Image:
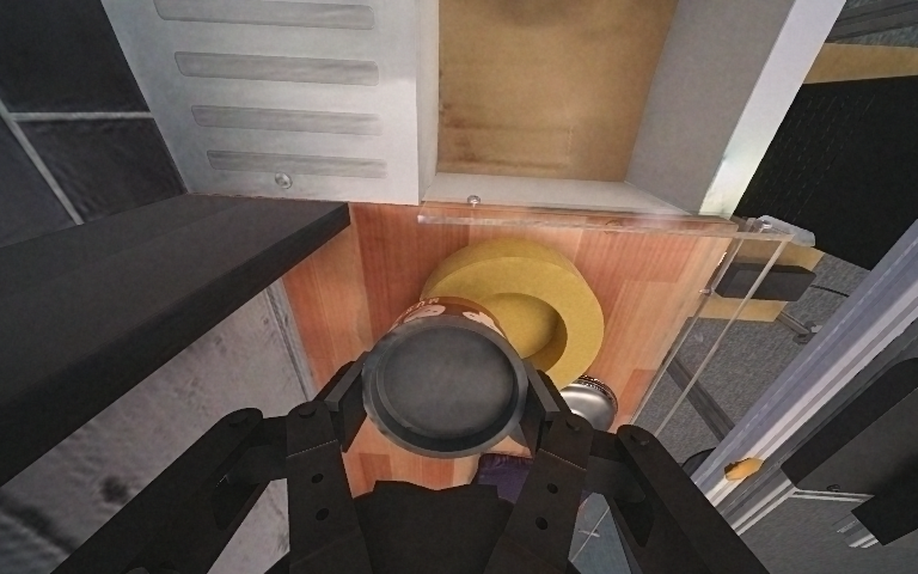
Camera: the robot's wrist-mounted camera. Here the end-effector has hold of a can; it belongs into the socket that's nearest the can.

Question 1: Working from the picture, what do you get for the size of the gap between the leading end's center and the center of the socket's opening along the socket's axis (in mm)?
15
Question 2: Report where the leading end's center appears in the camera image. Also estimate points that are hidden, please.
(447,353)
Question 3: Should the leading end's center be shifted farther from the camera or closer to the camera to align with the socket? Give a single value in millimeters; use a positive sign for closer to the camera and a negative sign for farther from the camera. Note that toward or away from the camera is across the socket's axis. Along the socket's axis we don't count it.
-7
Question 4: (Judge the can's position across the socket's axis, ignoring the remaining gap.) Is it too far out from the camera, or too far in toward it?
Too far in toward the camera, 7 mm.
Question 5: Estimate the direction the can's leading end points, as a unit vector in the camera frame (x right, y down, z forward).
[0.02, -0.30, 0.95]
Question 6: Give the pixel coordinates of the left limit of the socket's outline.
(446,343)
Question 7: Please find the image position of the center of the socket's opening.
(505,343)
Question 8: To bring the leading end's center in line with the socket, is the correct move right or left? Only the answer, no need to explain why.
right
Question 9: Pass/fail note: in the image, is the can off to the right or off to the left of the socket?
Off to the left
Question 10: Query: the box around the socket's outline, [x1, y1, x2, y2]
[446, 292, 567, 384]
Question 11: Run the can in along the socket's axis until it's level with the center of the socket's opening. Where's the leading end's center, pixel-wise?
(449,333)
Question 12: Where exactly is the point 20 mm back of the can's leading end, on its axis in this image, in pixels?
(445,377)
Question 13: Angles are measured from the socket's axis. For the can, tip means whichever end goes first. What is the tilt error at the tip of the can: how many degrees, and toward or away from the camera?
13.7° away from the camera
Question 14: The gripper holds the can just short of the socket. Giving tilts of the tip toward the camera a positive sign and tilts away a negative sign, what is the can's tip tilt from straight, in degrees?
-13.7°
